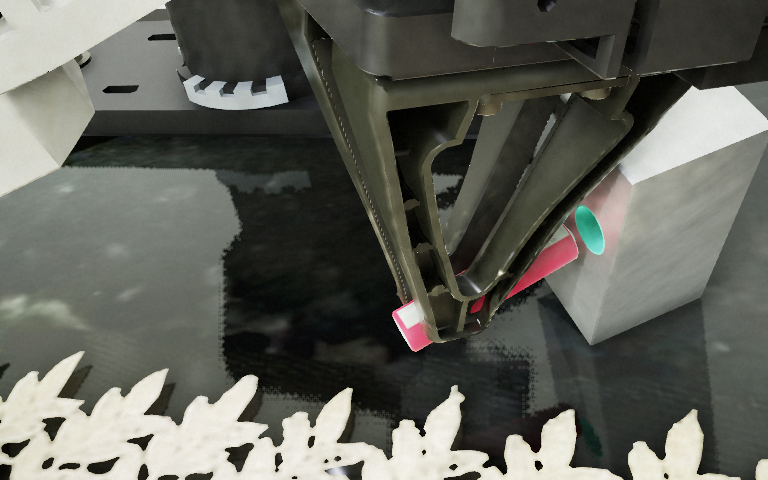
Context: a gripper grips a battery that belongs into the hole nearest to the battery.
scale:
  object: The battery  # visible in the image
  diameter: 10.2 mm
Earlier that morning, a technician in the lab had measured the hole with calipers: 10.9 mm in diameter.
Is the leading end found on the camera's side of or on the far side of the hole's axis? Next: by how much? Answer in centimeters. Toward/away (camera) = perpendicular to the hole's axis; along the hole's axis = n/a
Far side, 0.64 cm

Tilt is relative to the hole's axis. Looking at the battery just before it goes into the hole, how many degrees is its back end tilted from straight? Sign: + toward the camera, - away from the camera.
-7°

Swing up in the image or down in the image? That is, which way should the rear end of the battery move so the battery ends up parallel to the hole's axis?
Up

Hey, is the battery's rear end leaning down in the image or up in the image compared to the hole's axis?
Down

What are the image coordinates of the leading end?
(570, 235)

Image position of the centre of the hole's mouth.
(589, 229)

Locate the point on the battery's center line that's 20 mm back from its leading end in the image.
(495, 278)

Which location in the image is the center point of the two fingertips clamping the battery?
(442, 315)

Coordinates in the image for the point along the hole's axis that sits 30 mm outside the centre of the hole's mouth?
(467, 279)

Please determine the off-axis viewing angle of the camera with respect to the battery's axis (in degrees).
74°

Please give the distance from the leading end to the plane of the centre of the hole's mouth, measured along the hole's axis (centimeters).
0.18 cm

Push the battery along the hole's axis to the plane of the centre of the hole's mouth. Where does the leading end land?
(577, 232)

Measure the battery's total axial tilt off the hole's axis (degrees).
10°
